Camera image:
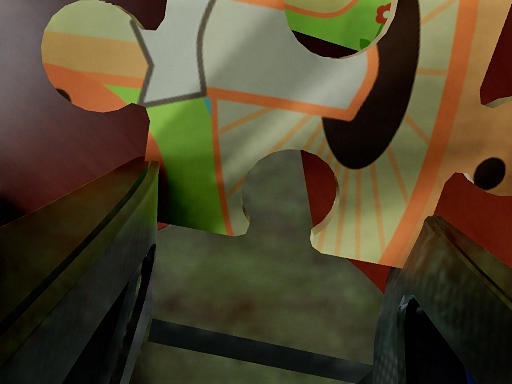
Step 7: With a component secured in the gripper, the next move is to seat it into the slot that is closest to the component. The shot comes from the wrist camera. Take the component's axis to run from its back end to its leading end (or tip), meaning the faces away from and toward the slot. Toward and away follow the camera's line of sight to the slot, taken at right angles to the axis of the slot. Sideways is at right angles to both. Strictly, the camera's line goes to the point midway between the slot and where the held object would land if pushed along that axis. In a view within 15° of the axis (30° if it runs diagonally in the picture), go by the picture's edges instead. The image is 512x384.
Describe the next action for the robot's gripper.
Swing the component's back end 15° right and 18° toward the camera, pivoting on its leading end. Roll it 3° counterclockwise, as seen from its back end. Shift the component 8 mm right. Then slide it straight in.
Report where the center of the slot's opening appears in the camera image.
[269, 354]
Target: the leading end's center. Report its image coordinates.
[277, 241]
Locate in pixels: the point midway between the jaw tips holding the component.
[280, 223]
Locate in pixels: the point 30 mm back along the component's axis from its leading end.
[332, 27]
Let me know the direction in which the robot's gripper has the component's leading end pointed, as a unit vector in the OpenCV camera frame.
[-0.21, 0.92, 0.32]
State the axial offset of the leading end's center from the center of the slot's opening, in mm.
24 mm
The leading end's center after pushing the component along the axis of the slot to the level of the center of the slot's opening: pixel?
[231, 325]
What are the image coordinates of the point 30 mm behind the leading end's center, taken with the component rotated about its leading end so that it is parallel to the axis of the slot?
[377, 59]
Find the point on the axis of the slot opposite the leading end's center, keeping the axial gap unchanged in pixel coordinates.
[325, 274]
